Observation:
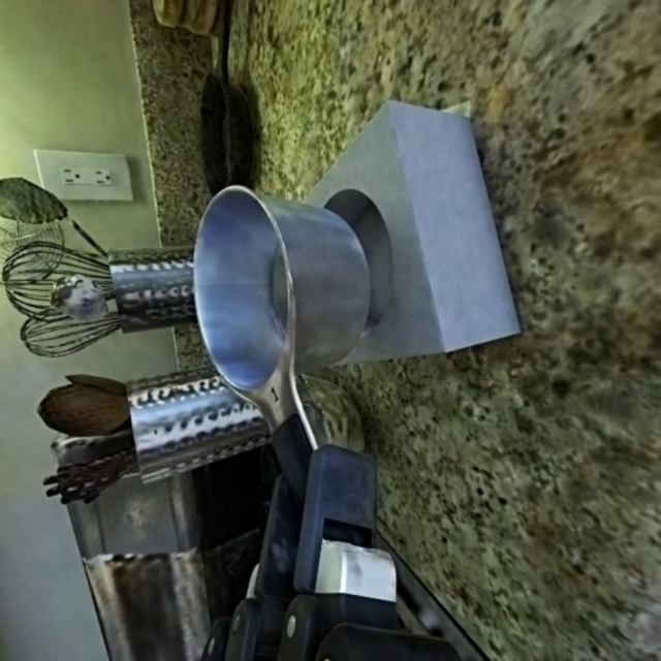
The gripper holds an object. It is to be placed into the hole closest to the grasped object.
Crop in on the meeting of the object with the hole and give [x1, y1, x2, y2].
[110, 90, 520, 500]
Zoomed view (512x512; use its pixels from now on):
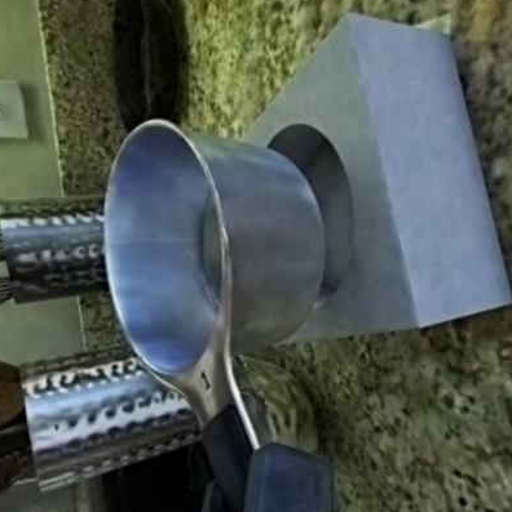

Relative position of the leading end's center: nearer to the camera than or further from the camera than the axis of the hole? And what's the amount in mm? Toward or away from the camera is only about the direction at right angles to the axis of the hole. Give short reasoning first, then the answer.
Leading end at (255, 249), hole at (294, 220)
Gap along the axis ≈ 28.7 mm
Pushed straight in, it lands at (312, 243)
Its miss has a component of 15.8 px nearer to the camera
Scale that way ≈ 1.22 px/mm
Offset = 15.8 / 1.22 = 13.0 mm
So: 13.0 mm nearer

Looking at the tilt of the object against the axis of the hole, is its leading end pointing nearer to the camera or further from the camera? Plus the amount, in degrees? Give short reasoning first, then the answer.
If it were straight, the object would be seen about 62° from end-on
It's seen about 51° from end-on
Its rear end leans 62 - 51 = 11° nearer to the camera, so its leading end points further from the camera
So: 11 degrees further

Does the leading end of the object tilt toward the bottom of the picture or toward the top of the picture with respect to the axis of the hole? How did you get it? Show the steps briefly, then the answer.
Leading end at (255, 249)
50 mm back along its center line: (141, 254)
If it were straight, that would be at (132, 263)
The difference has a component of 8.8 px toward the top of the picture
At about 2.89 px/mm, that's 8.8 / 2.89 = 3.0 mm
Its rear end leans asin(3.0 / 50) = 3° that way, so its leading end points toward the bottom of the picture
So: down
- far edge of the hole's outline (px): (253, 226)
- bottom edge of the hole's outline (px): (301, 308)
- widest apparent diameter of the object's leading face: 194 px
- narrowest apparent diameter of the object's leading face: 124 px
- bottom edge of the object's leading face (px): (260, 343)
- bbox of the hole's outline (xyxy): [252, 124, 353, 308]
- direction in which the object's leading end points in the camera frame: [0.74, -0.11, 0.66]
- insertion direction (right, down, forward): [0.86, -0.15, 0.49]
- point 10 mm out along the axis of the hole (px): (276, 221)
